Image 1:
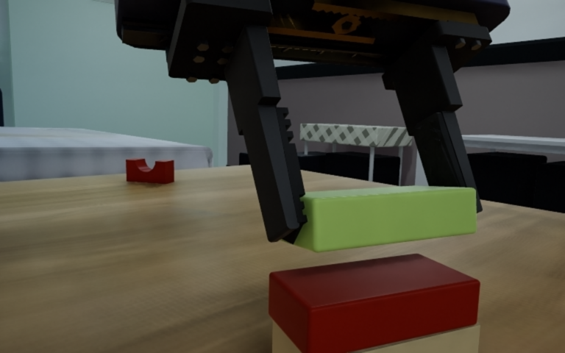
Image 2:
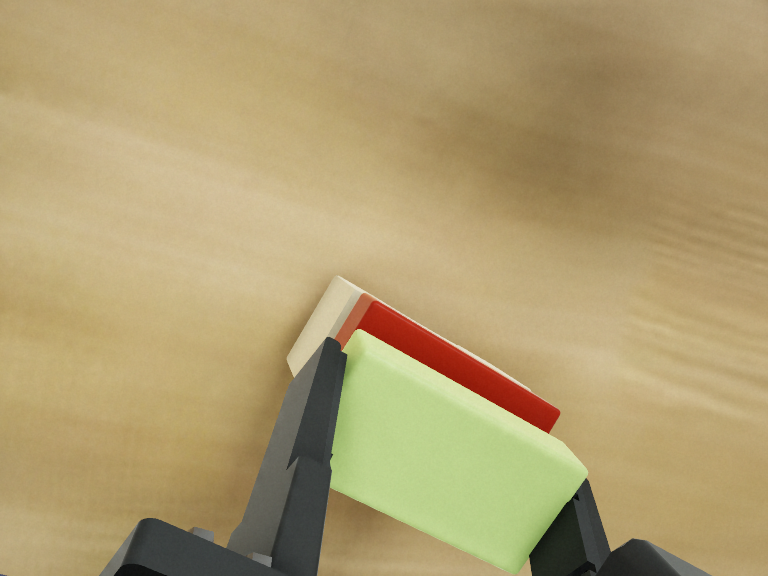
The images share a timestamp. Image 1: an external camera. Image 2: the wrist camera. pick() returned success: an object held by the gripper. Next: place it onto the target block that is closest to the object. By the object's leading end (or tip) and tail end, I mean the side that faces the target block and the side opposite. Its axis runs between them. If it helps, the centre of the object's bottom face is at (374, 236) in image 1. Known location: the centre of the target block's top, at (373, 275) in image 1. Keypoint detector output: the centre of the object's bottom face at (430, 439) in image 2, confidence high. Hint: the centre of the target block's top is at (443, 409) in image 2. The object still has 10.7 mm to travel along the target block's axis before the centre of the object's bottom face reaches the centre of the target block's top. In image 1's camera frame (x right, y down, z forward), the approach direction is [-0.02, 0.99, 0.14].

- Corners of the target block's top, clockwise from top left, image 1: (266, 271), (417, 251), (483, 280), (309, 310)
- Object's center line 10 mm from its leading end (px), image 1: (373, 206)
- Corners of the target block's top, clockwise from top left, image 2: (374, 298), (565, 411), (505, 511), (308, 407)
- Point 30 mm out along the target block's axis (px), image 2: (488, 454)
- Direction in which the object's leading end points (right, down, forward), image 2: [-0.17, -0.25, 0.95]
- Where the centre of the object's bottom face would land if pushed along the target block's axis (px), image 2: (417, 423)
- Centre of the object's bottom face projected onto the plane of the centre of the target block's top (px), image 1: (372, 267)
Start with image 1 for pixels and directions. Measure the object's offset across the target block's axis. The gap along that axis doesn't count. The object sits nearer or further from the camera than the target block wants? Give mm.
Further, 7.3 mm.
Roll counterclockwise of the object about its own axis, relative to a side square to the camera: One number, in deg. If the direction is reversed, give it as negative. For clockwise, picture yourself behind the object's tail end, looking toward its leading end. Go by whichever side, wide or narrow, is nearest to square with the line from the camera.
35
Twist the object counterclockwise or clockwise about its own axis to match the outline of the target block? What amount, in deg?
1° clockwise
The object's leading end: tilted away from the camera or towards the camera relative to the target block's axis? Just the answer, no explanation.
Towards
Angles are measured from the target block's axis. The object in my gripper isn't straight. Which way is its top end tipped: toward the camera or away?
Away from the camera.
